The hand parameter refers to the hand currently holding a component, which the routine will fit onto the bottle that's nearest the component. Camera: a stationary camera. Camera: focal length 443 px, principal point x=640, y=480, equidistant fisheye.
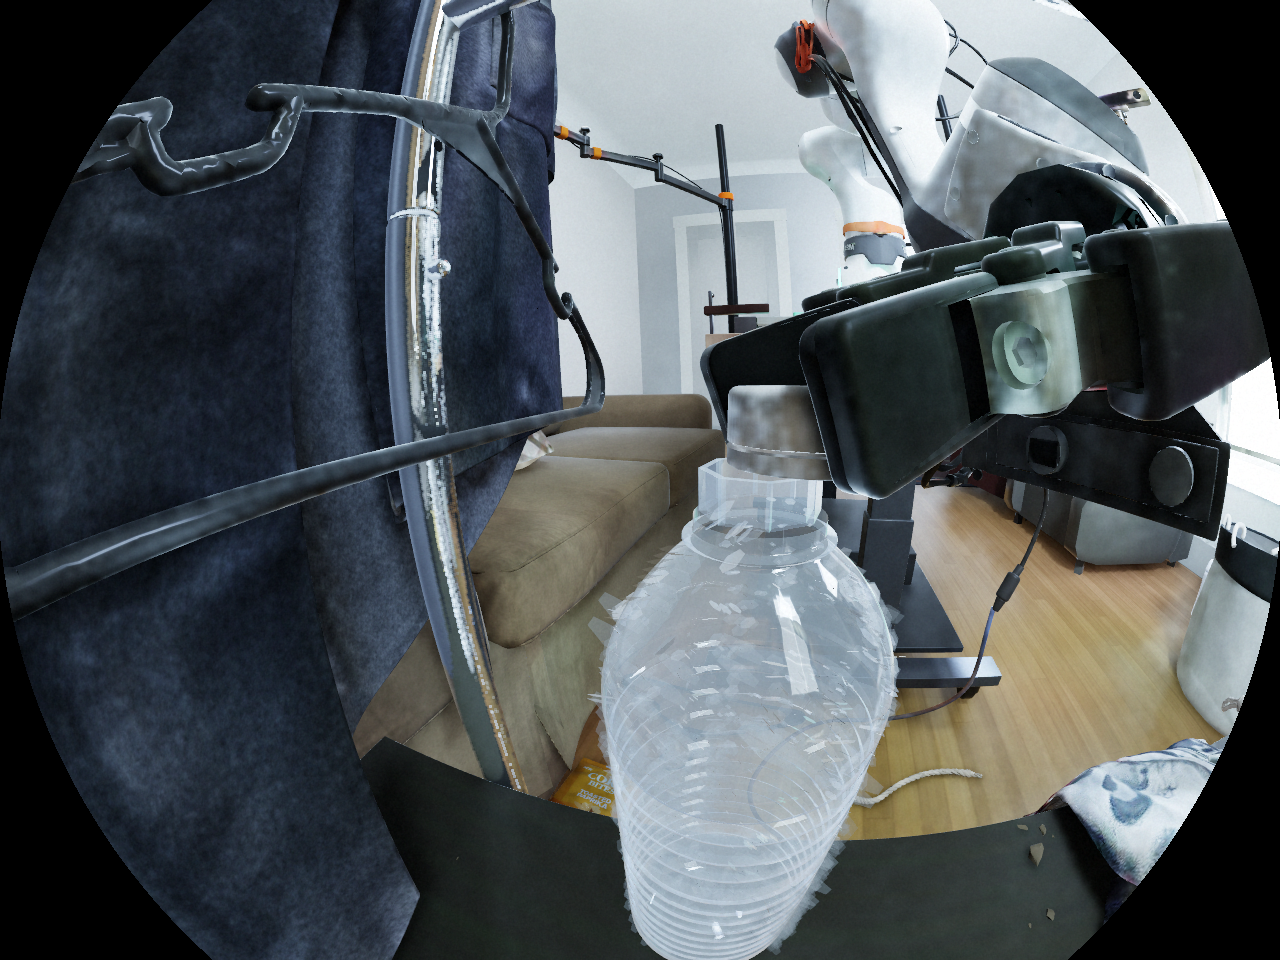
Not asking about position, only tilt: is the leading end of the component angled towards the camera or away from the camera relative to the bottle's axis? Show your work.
If it were straight, the component would be seen about 78° from end-on
It's seen about 81° from end-on
Its back end leans 81 - 78 = 3° away from the camera, so its leading end points towards the camera
Final answer: Towards
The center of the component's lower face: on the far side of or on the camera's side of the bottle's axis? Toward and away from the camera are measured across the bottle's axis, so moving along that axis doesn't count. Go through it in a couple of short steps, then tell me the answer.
Leading end at x=815, y=462, bottle at x=762, y=467
Gap along the axis ≈ 3.1 mm
Pushed straight on, it lands at x=814, y=482
Its miss has a component of 12.5 px towards the camera
Scale that way ≈ 1.35 px/mm
Offset = 12.5 / 1.35 = 9.3 mm
Final answer: Camera's side
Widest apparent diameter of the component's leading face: 177 px
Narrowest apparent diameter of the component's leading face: 31 px
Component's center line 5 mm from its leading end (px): x=816, y=430
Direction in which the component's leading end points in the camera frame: [0.04, 0.98, 0.20]
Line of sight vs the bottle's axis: 78°
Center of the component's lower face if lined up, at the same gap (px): x=762, y=450
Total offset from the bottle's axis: 13.0 mm
